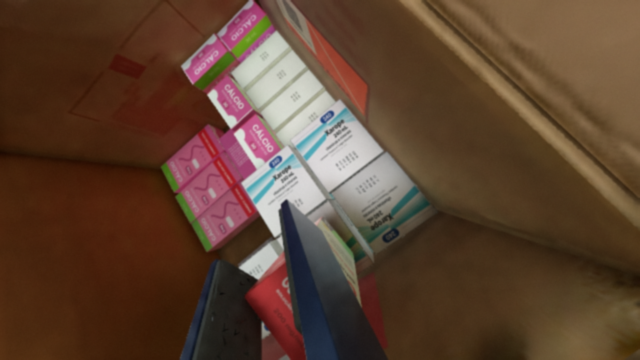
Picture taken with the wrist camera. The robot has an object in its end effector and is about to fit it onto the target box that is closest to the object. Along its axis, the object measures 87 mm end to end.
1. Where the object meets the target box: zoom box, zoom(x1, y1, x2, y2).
zoom(250, 140, 440, 330)
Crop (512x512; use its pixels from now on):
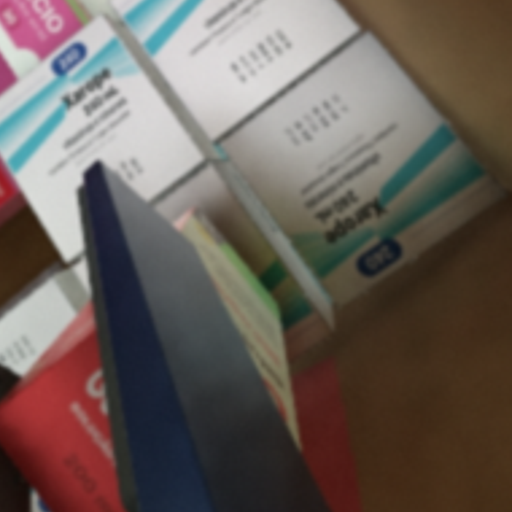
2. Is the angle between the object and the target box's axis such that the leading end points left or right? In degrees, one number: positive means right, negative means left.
-7.2
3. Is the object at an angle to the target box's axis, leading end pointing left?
Yes
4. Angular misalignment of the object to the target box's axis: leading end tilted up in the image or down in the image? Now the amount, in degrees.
3.8° up
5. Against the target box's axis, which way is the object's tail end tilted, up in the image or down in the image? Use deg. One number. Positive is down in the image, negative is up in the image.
3.8
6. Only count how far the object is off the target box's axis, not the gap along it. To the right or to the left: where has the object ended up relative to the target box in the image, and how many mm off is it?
To the right, 2 mm
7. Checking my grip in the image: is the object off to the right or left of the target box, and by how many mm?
Right, 2 mm
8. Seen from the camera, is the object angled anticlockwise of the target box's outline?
Yes
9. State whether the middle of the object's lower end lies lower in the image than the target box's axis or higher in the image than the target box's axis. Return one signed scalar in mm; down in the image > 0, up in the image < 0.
-5
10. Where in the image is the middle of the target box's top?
(194,298)
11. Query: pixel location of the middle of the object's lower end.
(196,287)
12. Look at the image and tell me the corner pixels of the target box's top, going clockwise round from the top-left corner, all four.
(69,266), (212,160), (336,334), (176,440)
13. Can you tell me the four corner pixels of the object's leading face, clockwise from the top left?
(116,269), (196,204), (278,304), (195,370)
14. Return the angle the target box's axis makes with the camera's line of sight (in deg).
19.0
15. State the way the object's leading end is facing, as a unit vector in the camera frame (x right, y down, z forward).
[0.11, 0.03, 0.99]
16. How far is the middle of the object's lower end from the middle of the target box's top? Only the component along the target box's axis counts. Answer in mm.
Can't tell exactly at this size: probably 0 to 11 mm. A closer look would settle it.
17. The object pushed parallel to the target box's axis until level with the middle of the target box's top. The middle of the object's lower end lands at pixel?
(200,282)
